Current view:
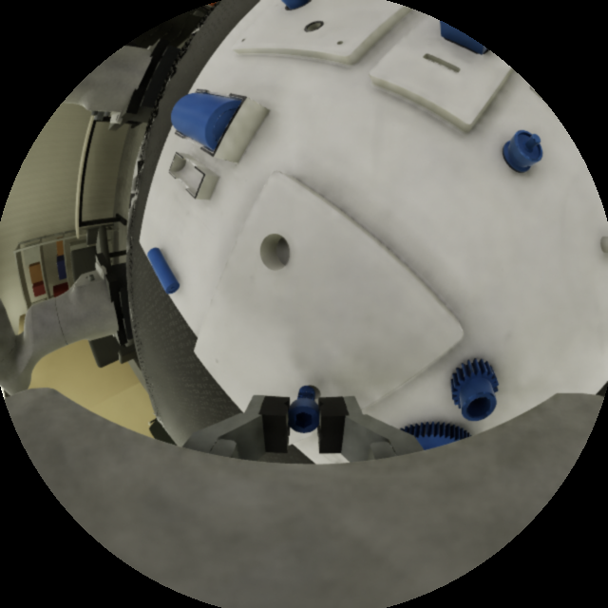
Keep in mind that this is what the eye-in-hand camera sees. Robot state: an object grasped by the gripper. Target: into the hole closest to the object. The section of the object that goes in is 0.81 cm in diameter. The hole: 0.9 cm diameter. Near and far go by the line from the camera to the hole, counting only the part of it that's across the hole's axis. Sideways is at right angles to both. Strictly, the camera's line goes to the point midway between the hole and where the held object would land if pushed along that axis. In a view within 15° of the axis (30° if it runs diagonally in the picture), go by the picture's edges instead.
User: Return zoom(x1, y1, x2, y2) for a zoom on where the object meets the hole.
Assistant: zoom(250, 360, 350, 460)
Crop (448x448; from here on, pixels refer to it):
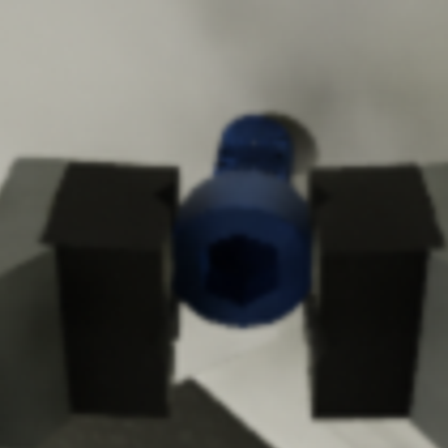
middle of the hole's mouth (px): (282, 145)
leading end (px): (256, 146)
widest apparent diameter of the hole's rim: 75 px
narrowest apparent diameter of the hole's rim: 52 px
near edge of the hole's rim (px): (299, 124)
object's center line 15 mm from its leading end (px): (248, 204)
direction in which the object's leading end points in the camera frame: [0.06, 0.01, 1.00]
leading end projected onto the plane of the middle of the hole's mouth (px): (279, 119)
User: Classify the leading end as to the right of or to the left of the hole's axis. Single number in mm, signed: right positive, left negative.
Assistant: -2.2
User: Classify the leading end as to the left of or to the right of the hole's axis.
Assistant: left
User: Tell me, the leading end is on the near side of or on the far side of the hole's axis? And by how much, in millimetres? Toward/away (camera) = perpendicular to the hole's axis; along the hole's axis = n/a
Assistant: 3.1 mm to the near side
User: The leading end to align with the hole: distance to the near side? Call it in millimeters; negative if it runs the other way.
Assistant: -3.1
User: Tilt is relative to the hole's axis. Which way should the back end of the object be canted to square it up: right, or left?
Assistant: It should be canted left.
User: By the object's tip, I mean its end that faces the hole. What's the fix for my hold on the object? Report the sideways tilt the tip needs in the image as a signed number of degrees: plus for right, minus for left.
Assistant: 13°
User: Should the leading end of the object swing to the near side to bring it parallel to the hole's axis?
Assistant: yes
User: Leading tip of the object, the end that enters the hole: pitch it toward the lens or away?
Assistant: Toward the lens
